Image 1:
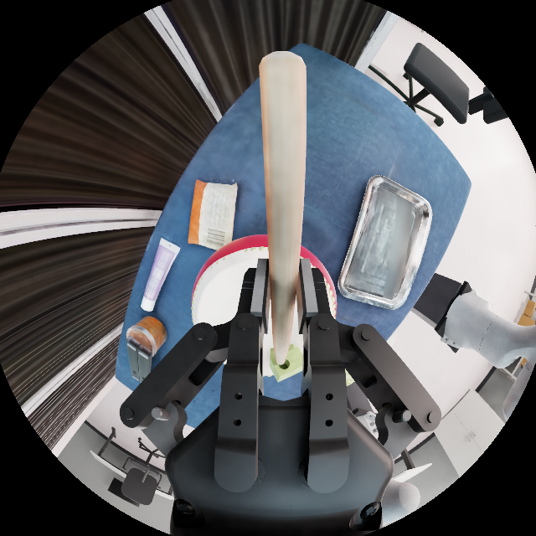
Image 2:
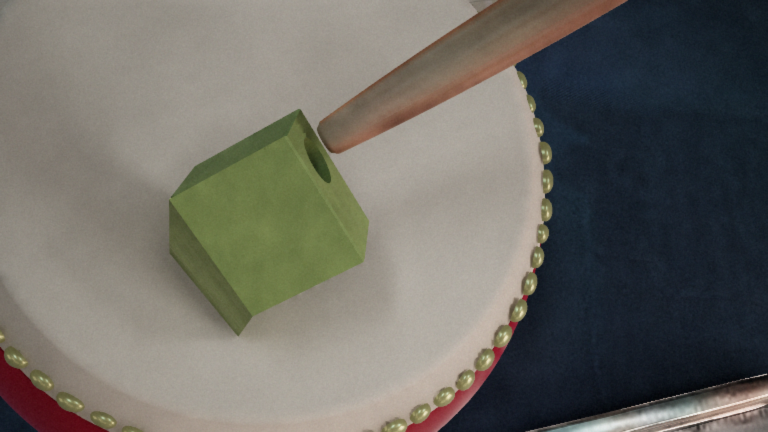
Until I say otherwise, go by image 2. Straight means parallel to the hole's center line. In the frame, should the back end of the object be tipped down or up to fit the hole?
down
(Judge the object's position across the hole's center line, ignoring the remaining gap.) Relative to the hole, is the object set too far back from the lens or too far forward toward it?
Too far back from the lens, 3.3 mm.
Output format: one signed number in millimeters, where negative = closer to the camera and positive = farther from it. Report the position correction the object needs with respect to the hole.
-3.3
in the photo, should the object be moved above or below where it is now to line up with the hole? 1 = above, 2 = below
2
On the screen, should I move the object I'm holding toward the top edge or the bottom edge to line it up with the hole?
bottom
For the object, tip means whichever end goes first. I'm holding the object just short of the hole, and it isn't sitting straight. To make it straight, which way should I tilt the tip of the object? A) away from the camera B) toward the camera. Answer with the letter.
A
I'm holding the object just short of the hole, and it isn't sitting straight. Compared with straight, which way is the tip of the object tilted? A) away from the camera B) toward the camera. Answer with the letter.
B
